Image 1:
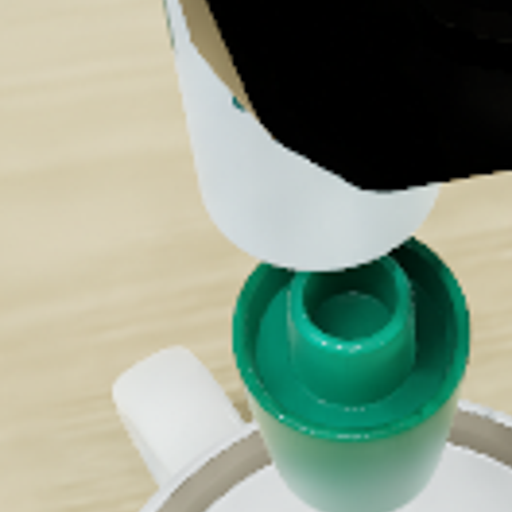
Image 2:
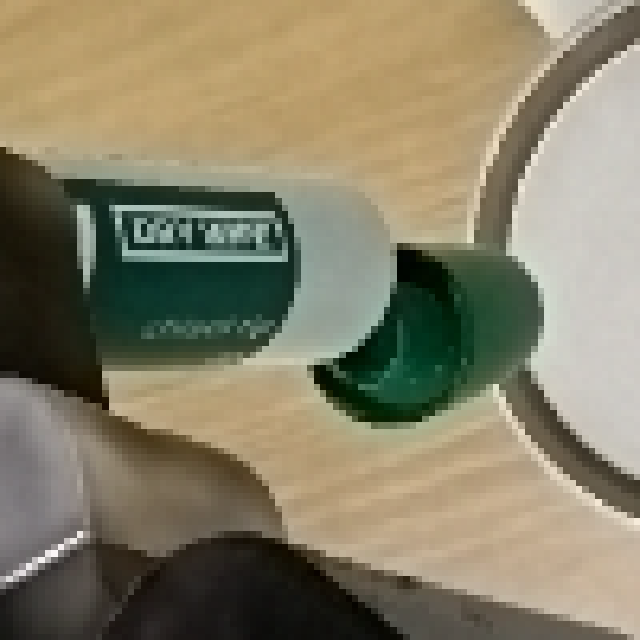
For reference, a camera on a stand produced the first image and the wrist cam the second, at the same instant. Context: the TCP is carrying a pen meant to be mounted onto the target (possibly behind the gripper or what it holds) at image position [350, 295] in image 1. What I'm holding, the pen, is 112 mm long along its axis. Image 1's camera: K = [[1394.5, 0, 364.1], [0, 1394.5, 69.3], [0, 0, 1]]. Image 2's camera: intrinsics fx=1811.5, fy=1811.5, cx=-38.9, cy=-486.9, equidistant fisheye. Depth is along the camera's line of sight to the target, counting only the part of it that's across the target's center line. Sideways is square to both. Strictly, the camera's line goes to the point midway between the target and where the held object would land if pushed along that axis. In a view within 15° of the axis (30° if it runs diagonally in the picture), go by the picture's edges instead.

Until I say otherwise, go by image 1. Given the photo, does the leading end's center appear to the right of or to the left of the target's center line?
Left

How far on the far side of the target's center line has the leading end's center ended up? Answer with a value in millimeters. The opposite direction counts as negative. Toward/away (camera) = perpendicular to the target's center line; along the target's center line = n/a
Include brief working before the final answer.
Image 1: leading end at (321, 170), target at (350, 295)
Image 2: leading end at (312, 268), target at (362, 341)
Let g be the gap along the axis, d the offset away from image 1's camera, and s the offset to the right in image 1
s ≈ -1.6 mm
In image 1 it looks 9.3 mm out along the axis: 0.45 g + 0.89 d + 0.02 s = 9.3
In image 2 it looks -8.0 mm across the axis (down is positive): -1.0 d + 0.07 s = -8.0
Solving: g = 5.1 mm, d = 7.9 mm
Answer: 7.9

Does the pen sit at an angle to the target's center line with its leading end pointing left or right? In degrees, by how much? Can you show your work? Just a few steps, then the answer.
Leading end at (321, 170)
10 mm back along its center line: (313, 86)
If it were straight, that would be at (316, 94)
The difference has a component of 2.6 px left
At about 14.42 px/mm, that's 2.6 / 14.42 = 0.2 mm
Its rear end leans asin(0.2 / 10) = 1° that way, so its leading end points right
Answer: 1° right
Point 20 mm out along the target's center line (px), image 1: (344, 150)
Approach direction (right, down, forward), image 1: [0.01, 0.59, 0.81]
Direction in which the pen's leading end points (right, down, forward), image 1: [0.03, 0.64, 0.77]
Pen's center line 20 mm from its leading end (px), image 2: (195, 266)
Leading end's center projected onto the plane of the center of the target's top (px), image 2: (337, 264)
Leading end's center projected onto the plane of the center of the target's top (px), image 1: (323, 205)

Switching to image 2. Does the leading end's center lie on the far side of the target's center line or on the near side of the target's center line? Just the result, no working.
Far side

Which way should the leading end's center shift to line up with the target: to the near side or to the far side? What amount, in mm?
1.4 mm to the near side

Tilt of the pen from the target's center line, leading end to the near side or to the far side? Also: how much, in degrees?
1° to the near side
